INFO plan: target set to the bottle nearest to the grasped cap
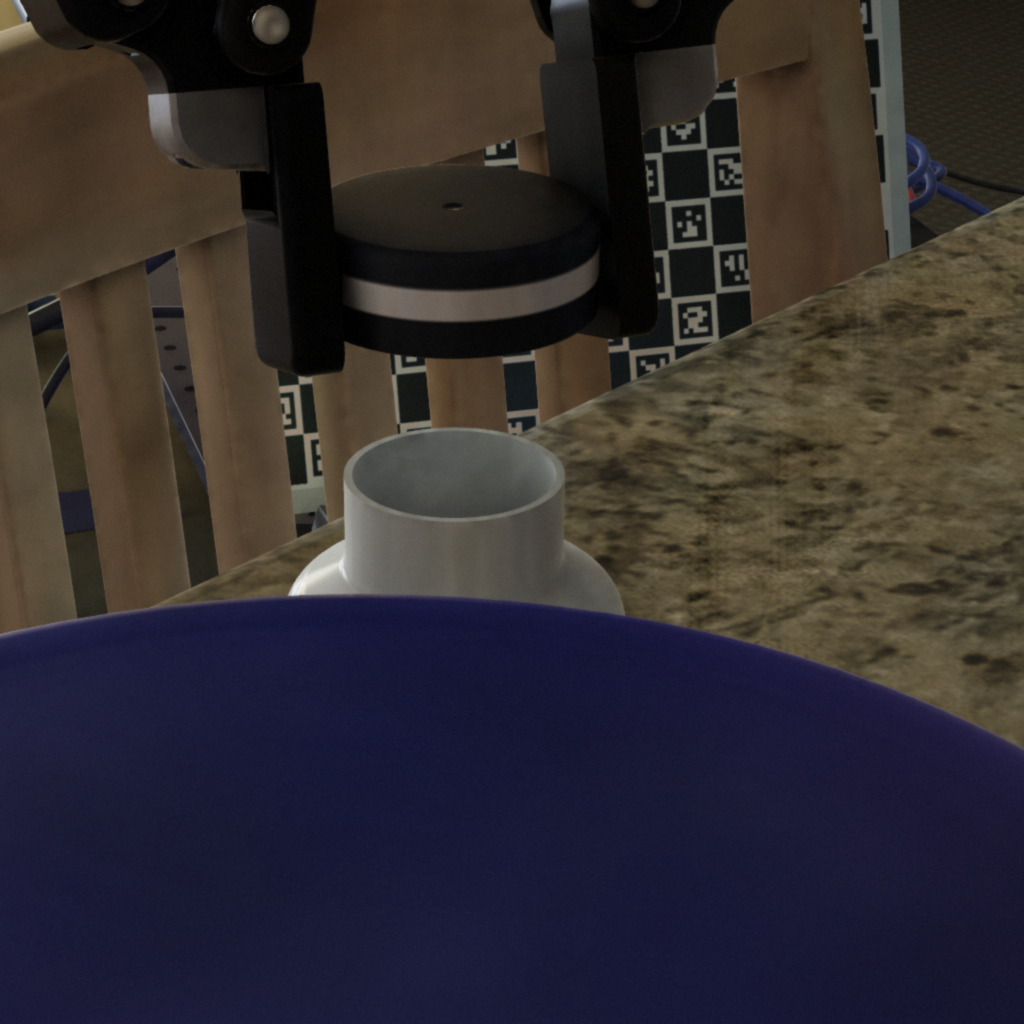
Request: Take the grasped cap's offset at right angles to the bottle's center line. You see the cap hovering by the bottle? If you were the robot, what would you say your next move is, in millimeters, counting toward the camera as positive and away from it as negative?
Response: -3.5 mm
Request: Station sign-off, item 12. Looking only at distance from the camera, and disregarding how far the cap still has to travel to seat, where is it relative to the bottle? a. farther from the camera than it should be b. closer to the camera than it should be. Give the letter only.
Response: b
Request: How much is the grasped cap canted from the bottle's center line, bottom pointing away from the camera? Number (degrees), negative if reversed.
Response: -0.8
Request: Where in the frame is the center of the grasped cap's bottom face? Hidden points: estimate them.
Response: (453, 306)
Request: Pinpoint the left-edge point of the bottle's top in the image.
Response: (343, 472)
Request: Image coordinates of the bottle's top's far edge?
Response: (454, 427)
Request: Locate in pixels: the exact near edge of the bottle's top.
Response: (454, 522)
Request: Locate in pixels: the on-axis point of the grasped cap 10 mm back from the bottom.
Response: (453, 237)
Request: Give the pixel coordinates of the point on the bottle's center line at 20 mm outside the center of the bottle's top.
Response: (454, 343)
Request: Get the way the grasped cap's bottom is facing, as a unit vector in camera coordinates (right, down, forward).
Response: [-0.01, 0.90, 0.43]
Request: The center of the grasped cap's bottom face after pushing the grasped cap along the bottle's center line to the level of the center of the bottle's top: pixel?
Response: (453, 483)
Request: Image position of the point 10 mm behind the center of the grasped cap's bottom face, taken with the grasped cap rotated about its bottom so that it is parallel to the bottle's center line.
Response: (453, 237)
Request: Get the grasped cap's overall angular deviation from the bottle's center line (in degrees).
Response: 0.9 degrees
